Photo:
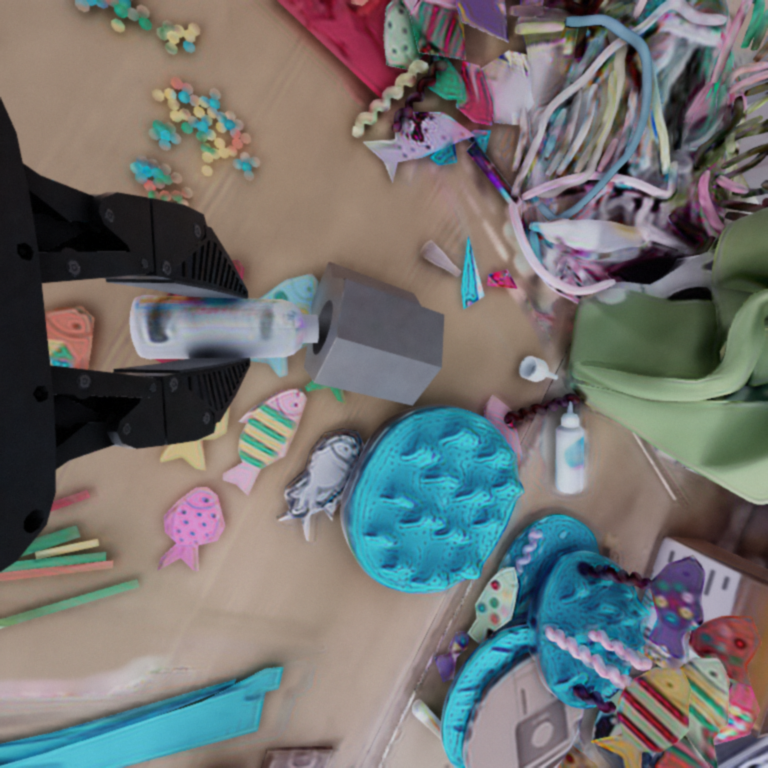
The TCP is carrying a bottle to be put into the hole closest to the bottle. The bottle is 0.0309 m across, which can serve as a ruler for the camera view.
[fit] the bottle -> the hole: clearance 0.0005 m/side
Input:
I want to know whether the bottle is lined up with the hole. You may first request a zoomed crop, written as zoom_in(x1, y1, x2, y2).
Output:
zoom_in(30, 160, 360, 490)
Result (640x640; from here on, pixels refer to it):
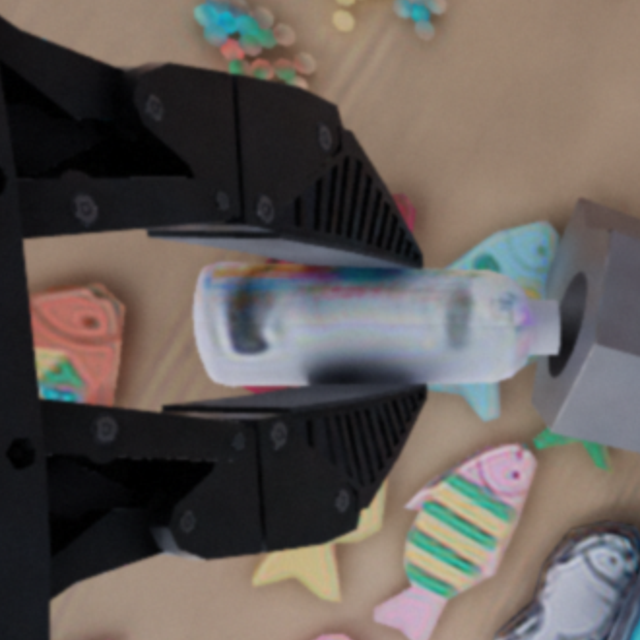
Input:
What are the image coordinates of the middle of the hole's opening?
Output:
(566, 324)
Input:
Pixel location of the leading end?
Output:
(556, 327)
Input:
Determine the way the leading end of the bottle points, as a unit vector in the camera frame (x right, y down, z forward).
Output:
[0.95, -0.04, 0.30]
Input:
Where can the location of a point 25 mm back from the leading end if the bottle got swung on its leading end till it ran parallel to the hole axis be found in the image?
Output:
(468, 301)
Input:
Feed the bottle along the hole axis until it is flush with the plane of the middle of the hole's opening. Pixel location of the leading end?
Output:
(567, 330)
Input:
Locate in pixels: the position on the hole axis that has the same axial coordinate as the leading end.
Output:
(555, 321)
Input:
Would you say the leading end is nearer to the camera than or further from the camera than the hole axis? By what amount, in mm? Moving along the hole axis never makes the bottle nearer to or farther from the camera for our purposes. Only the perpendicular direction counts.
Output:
Unclear from this view: probably between 10 mm nearer and 0 mm. I'd look again from closer, or from another side.
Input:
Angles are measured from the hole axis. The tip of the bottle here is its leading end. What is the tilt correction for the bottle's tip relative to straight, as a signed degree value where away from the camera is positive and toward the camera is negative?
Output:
+5°
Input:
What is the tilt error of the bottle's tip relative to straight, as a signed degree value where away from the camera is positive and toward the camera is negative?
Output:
-5°
